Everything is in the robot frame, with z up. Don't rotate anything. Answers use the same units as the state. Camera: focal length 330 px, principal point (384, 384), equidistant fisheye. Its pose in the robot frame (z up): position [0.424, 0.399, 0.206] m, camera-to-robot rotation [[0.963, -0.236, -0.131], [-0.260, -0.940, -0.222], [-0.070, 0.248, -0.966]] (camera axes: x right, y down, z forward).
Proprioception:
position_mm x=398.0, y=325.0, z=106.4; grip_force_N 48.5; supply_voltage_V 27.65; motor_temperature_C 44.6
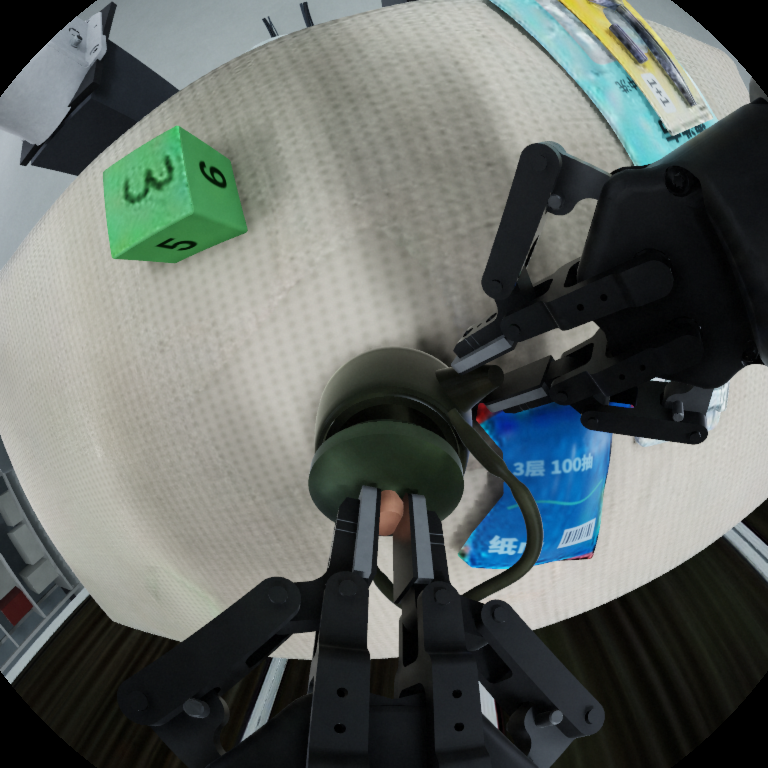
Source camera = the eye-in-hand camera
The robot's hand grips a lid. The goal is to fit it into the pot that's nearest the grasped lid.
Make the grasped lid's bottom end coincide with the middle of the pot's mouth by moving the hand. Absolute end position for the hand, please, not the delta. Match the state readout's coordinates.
x=397.8, y=320.7, z=93.5
